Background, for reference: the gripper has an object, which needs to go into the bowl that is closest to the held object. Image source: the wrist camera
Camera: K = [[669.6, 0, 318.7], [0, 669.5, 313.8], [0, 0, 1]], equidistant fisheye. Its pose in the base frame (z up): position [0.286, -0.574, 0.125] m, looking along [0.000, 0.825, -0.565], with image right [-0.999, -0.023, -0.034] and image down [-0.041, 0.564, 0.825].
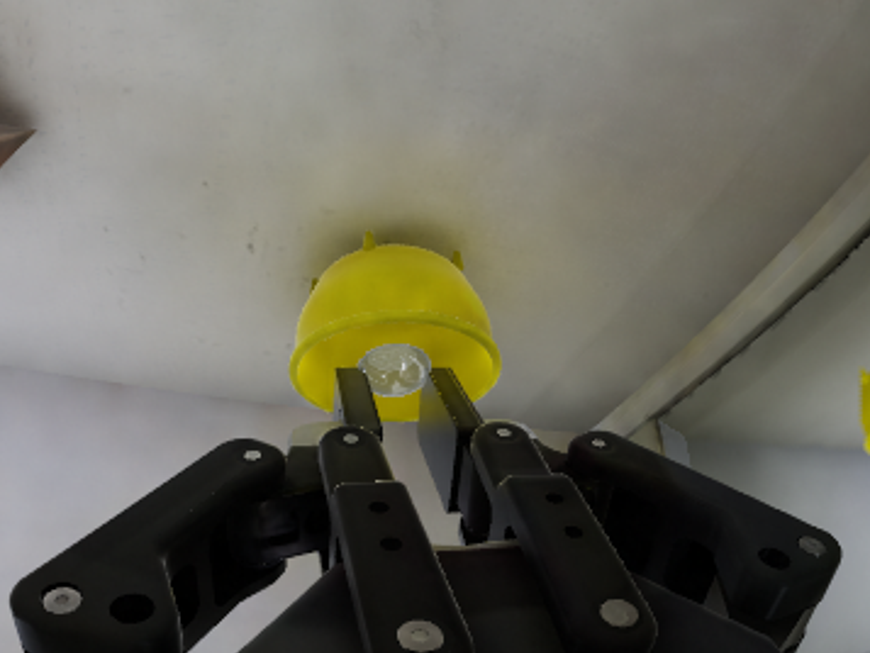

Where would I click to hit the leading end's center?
(393, 357)
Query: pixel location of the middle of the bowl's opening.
(395, 377)
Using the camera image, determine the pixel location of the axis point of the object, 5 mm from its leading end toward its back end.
(395, 375)
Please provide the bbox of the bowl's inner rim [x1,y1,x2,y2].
[298, 323, 492, 420]
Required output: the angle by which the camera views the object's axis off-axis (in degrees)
60.7
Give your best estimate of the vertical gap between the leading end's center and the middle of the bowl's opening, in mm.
2.9
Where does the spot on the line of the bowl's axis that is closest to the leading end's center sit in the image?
(395, 387)
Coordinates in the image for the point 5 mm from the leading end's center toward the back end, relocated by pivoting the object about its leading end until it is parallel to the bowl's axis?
(393, 374)
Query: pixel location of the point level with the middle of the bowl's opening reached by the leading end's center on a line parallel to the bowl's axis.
(393, 348)
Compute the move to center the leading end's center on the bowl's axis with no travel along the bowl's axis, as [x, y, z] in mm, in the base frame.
[-2.4, 15.6, 0.0]
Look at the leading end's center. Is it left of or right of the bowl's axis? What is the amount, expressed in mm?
0.3 mm left
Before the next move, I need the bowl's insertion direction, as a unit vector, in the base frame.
[0.00, 0.00, -1.00]
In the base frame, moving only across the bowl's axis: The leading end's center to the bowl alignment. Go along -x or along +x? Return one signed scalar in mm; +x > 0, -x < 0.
-2.4
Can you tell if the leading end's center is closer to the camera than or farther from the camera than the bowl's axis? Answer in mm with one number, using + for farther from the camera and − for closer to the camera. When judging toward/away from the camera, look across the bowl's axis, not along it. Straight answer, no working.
-15.8
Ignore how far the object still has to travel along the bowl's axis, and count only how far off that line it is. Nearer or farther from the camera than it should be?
nearer
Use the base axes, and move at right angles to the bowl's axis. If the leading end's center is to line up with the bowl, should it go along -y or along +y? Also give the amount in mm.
15.6 mm +y
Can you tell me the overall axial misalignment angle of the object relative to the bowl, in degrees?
3.2
